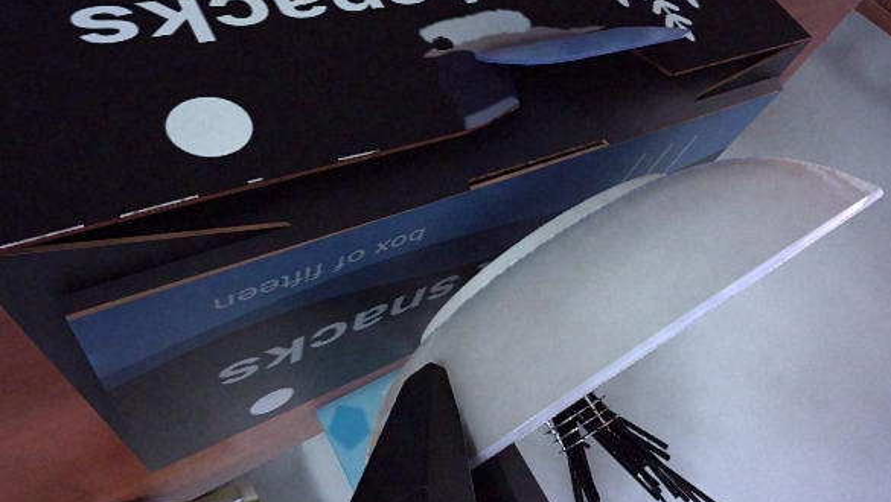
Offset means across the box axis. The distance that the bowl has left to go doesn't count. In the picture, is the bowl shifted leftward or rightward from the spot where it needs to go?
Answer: It's shifted rightward.

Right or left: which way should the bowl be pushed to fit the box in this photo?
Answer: It should be pushed to the left.

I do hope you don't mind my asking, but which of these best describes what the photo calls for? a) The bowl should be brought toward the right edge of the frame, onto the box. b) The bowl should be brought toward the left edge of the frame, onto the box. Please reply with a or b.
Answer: b
